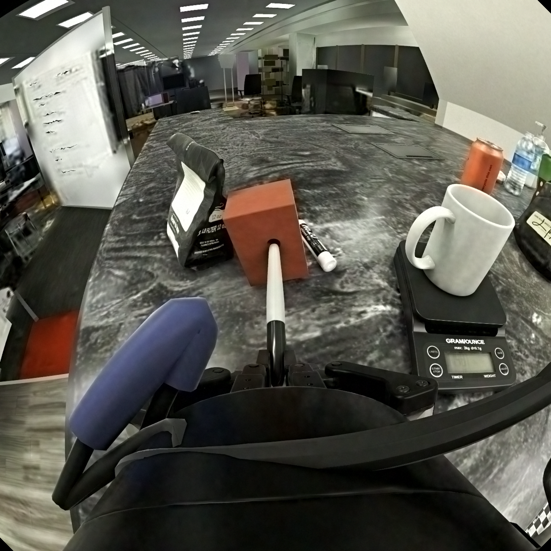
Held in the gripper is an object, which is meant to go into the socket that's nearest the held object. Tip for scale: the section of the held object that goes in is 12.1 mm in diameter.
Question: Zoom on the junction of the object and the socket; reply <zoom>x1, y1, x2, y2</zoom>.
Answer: <zoom>220, 210, 320, 310</zoom>
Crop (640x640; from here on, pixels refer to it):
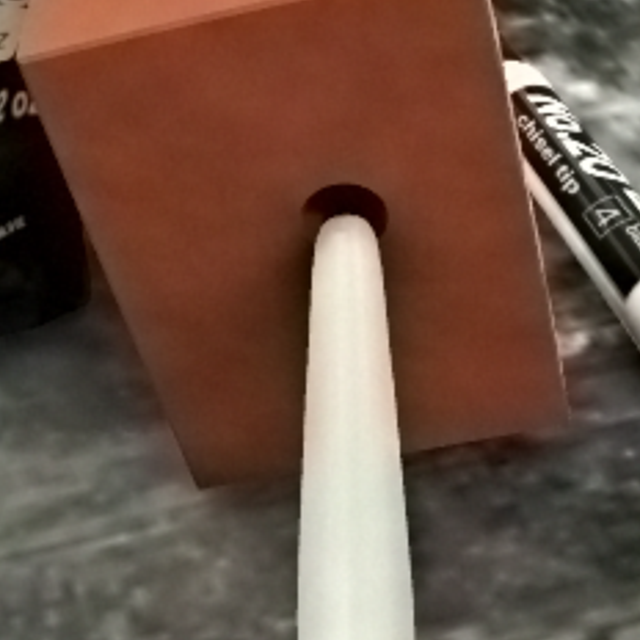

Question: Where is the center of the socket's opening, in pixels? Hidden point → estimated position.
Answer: (344, 218)

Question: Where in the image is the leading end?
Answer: (346, 227)

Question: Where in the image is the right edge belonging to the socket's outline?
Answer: (388, 216)

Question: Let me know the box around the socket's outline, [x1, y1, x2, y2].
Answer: [299, 183, 387, 253]

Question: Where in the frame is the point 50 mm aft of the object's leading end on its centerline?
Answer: (352, 486)

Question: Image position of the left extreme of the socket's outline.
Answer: (299, 220)

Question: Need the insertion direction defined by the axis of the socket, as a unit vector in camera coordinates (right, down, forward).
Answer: [-0.03, -0.71, 0.71]

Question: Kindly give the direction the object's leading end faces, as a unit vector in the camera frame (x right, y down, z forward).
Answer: [-0.02, -0.75, 0.66]

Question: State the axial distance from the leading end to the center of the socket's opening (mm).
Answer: 2 mm

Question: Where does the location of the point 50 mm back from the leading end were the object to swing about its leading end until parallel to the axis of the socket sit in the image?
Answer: (356, 469)

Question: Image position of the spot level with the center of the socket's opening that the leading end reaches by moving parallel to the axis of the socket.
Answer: (345, 220)

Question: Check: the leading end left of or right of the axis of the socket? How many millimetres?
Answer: 0 mm

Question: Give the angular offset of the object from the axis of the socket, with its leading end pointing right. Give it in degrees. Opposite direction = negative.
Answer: 0.8

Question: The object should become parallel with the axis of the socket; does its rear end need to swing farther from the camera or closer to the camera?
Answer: closer

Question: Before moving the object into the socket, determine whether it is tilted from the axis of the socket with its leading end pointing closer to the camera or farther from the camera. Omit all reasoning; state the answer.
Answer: closer

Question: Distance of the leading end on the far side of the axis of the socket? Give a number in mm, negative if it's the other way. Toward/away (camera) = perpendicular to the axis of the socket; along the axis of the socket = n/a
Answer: 0
